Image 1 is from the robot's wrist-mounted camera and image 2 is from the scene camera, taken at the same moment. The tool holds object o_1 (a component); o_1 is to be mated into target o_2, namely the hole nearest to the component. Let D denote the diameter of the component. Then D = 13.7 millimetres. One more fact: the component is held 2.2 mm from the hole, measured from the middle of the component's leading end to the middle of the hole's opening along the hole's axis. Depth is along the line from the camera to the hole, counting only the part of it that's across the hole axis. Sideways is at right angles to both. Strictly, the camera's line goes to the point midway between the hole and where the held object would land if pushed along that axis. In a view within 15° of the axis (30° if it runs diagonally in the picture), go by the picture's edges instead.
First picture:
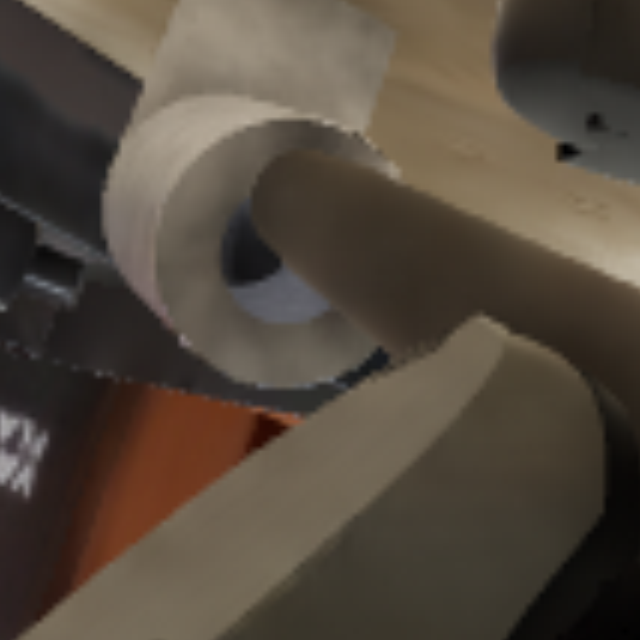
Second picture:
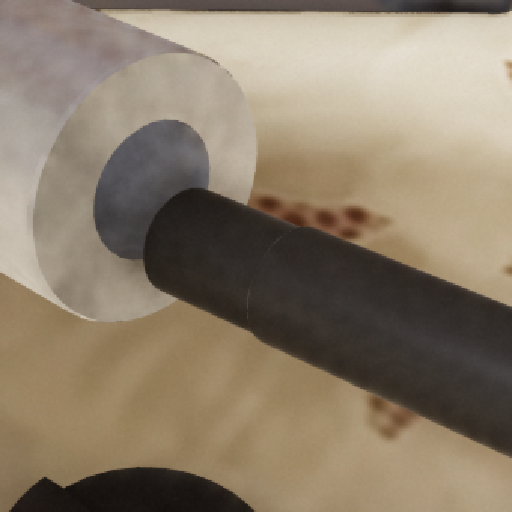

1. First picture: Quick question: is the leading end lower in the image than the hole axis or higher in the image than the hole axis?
Higher
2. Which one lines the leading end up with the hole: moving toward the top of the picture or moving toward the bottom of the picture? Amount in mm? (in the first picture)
Down, 6.0 mm
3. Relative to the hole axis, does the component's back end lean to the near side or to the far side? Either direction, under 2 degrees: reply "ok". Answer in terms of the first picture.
Near side
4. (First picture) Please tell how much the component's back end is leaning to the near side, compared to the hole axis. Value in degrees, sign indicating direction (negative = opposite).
3
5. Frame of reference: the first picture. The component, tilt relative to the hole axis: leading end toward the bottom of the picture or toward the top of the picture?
Up
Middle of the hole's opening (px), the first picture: (289, 253)
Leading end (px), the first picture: (303, 202)
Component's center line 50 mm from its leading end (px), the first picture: (409, 270)
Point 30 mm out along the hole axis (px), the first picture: (359, 296)
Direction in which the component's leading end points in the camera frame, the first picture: [-0.24, 0.03, 0.97]
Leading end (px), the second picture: (181, 238)
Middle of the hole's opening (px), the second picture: (154, 190)
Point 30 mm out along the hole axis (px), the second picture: (355, 289)
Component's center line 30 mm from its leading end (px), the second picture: (388, 328)
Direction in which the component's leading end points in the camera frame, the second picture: [-0.84, -0.32, 0.45]
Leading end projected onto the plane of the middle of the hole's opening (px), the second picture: (168, 232)
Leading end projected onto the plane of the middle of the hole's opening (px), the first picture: (298, 200)
